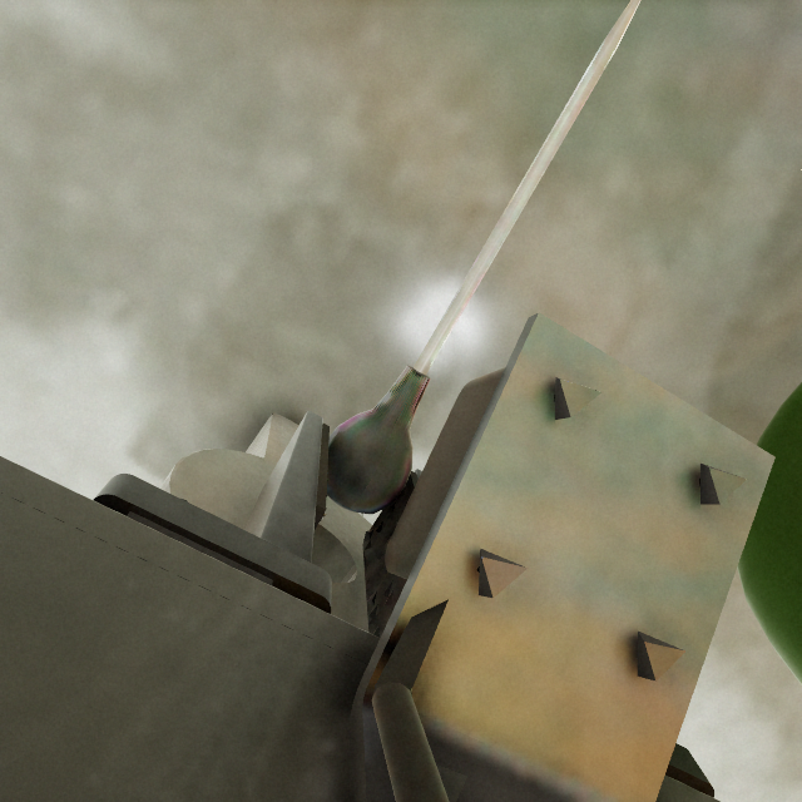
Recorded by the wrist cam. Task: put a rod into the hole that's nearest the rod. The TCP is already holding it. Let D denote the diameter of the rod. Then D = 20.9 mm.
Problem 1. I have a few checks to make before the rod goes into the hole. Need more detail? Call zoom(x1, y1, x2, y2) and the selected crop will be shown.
zoom(160, 240, 590, 670)
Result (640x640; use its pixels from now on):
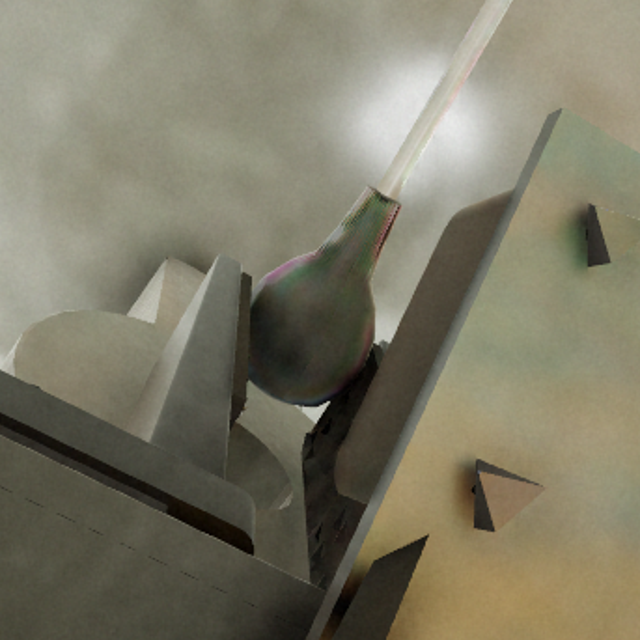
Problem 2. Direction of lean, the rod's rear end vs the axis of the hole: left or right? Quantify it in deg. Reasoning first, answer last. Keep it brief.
Leading end at (271, 390)
50 mm back along its center line: (435, 110)
If it were straight, that would be at (463, 130)
The difference has a component of 34.9 px left
At about 6.78 px/mm, that's 34.9 / 6.78 = 5.1 mm
Its rear end leans asin(5.1 / 50) = 6° that way, so its leading end points right
=> Left, 6°
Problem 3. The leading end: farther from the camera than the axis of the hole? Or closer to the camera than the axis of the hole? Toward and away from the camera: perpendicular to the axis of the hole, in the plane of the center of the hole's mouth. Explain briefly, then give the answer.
Leading end at (271, 390), hole at (227, 453)
Gap along the axis ≈ 13.5 mm
Pushed straight in, it lands at (222, 456)
Its miss has a component of 4.7 px closer to the camera
Scale that way ≈ 2.67 px/mm
Offset = 4.7 / 2.67 = 1.8 mm
=> Closer
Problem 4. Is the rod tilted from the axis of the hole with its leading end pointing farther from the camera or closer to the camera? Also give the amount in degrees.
Closer, 2°
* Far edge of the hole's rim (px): (246, 428)
